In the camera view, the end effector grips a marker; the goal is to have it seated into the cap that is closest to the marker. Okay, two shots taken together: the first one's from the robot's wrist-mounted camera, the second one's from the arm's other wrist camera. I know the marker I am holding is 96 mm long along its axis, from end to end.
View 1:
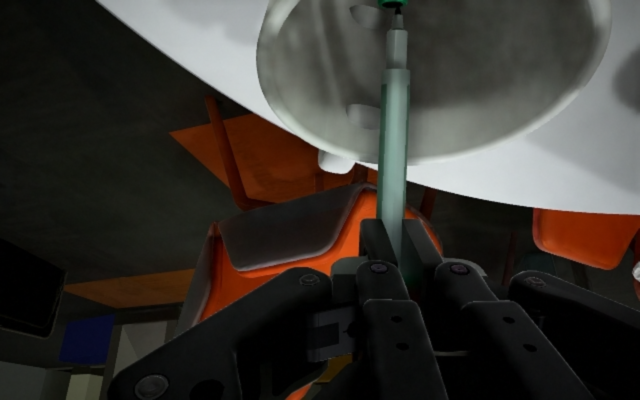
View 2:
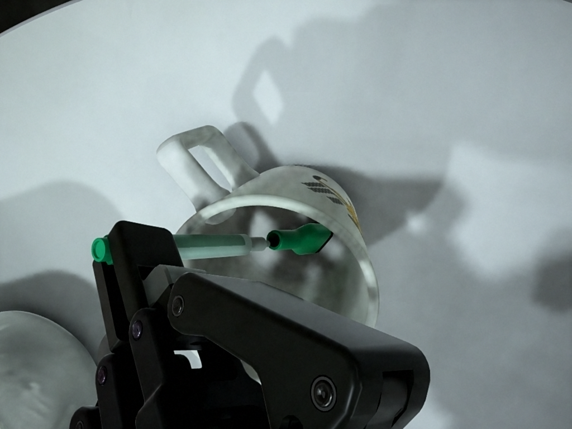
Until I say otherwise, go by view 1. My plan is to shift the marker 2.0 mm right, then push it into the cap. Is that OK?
Not yet. That move goes the wrong way. Shift the marker 2.0 mm left. Then slide it straight in.
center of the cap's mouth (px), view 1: (392,4)
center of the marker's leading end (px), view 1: (398,6)
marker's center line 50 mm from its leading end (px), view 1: (392,154)
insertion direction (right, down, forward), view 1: [0.01, -1.00, -0.10]
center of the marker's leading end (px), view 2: (271,243)
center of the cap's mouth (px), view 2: (273,240)
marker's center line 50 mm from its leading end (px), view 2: (199,246)
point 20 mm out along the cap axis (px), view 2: (248,241)
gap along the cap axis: 0.8 mm
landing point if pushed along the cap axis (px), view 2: (272,243)
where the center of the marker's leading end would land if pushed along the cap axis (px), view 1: (398,4)
